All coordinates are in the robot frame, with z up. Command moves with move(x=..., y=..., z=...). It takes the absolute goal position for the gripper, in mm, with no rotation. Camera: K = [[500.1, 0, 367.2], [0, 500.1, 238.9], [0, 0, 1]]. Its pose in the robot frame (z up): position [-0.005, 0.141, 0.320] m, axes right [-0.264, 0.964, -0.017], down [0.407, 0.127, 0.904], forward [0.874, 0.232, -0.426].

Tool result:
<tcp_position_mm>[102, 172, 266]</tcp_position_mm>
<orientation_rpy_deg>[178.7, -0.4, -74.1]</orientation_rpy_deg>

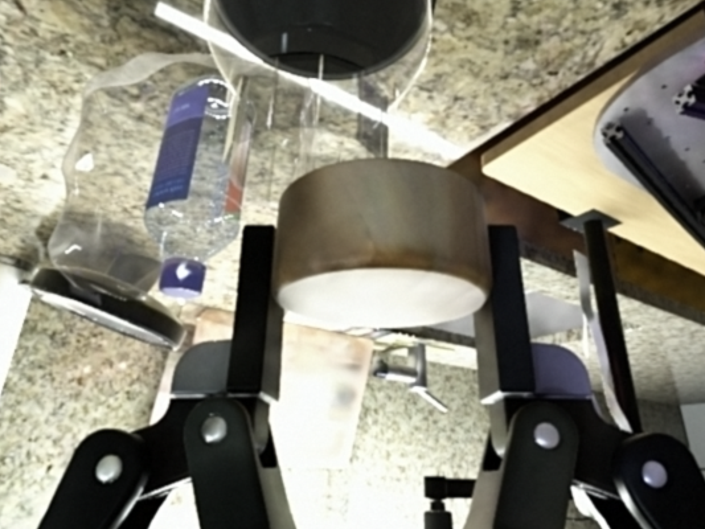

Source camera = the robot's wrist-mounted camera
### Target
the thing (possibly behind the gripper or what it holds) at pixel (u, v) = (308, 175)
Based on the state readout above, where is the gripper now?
[102, 172, 266]
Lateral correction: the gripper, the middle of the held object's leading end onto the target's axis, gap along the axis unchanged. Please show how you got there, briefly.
Now at [102, 172, 266]
Move by [8, -17, 0]
x: 102 + 8 = 110
y: 172 - 17 = 155
z: 266 + 0 = 266
Final answer: move(x=110, y=155, z=266)
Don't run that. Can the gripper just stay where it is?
move(x=102, y=172, z=266)
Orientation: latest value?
[178.7, -0.4, -74.1]
